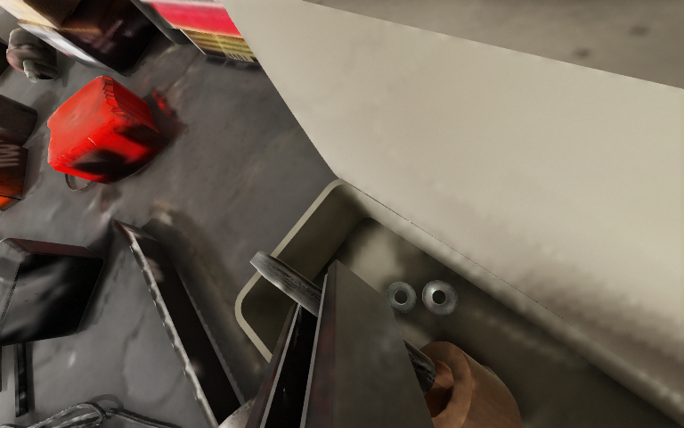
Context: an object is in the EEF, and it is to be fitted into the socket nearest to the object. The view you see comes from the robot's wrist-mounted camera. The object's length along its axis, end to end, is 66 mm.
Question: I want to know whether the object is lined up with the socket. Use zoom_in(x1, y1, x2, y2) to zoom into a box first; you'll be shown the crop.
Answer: zoom_in(360, 298, 490, 428)
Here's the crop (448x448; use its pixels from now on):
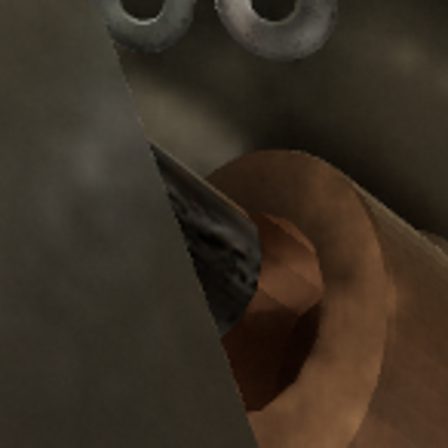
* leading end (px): x=207, y=273
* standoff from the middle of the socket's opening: 2.3 mm
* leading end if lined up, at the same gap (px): x=225, y=293
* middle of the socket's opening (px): x=244, y=307
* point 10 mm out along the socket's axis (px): x=164, y=248
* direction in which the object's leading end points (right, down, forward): [0.77, 0.62, 0.12]
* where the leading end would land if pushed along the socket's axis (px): x=224, y=286
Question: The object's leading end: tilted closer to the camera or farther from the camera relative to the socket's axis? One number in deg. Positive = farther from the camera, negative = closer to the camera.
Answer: -0.4
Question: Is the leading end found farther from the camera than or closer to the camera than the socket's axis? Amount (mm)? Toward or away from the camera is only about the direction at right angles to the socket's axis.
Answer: 3.2 mm farther
